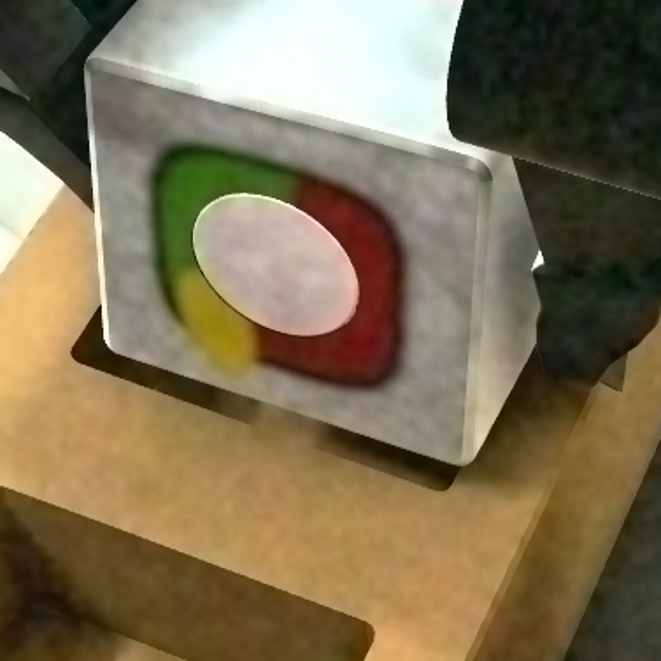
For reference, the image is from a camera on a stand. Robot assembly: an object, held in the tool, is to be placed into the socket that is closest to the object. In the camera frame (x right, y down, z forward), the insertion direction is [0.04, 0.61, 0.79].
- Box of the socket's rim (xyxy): [64, 184, 543, 494]
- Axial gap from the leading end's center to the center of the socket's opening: 3 mm
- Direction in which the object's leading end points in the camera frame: [-0.02, 0.72, 0.69]
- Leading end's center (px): (327, 340)
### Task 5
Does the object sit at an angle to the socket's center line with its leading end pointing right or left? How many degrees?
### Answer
Left, 4°
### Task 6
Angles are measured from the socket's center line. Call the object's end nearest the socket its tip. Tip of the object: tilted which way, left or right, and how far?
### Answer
4° to the left
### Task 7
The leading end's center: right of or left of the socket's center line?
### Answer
Right
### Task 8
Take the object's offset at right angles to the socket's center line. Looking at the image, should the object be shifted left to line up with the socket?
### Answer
Yes
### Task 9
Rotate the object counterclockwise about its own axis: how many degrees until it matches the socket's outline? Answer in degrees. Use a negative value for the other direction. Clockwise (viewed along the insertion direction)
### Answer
-1
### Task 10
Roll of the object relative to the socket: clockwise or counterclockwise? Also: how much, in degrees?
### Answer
Counterclockwise, 1°
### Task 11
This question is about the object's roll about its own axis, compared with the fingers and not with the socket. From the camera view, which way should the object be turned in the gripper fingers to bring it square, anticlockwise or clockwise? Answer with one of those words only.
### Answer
clockwise
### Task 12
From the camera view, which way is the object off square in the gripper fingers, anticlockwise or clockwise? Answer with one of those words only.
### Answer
anticlockwise
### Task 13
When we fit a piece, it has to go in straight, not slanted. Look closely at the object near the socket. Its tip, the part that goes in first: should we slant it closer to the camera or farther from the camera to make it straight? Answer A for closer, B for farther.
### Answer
B
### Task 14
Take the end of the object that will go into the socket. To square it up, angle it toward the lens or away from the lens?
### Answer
Away from the lens
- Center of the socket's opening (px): (304, 330)
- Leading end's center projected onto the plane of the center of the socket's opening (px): (329, 357)
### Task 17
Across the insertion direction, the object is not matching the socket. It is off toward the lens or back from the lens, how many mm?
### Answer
Toward the lens, 4 mm.
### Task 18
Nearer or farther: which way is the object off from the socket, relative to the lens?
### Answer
Nearer
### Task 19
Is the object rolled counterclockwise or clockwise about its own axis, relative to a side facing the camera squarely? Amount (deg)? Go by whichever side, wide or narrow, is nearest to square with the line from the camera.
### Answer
Clockwise, 24°
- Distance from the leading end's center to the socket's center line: 4 mm
